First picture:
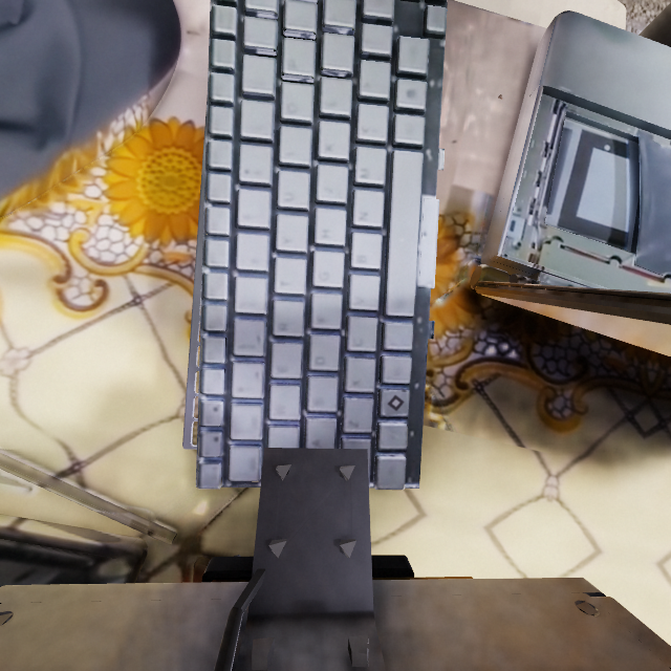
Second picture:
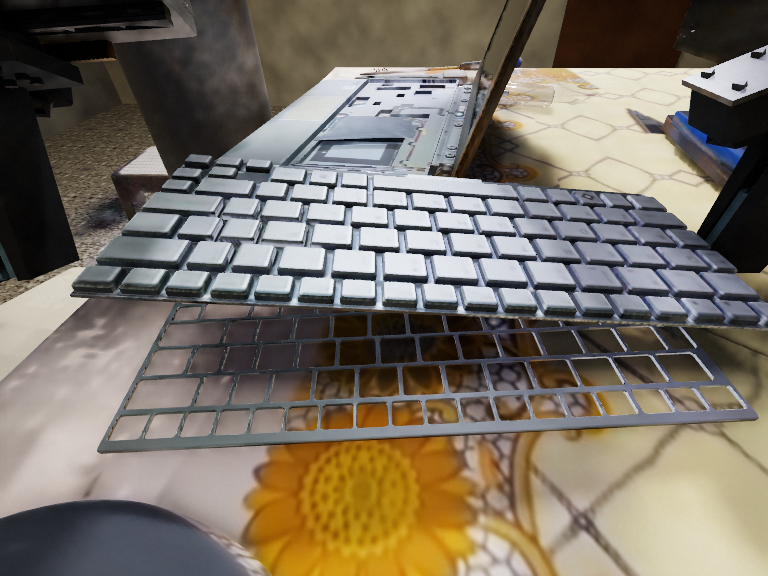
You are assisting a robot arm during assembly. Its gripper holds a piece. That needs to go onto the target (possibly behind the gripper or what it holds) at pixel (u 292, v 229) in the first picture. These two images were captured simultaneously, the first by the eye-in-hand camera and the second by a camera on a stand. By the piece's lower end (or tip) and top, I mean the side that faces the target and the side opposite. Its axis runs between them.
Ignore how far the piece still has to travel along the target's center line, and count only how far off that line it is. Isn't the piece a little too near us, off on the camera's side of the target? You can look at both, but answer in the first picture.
Yes
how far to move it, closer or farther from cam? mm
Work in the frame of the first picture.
farther, 13 mm
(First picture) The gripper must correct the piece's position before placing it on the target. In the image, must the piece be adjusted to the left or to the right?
To the left
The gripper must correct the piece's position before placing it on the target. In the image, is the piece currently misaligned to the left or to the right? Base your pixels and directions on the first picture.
To the right
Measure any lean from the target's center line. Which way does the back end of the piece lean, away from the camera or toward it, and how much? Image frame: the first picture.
Toward the camera, 7 degrees.
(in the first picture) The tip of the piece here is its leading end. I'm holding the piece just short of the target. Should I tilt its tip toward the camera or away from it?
Toward the camera.
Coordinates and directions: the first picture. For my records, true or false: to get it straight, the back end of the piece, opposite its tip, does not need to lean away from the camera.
False
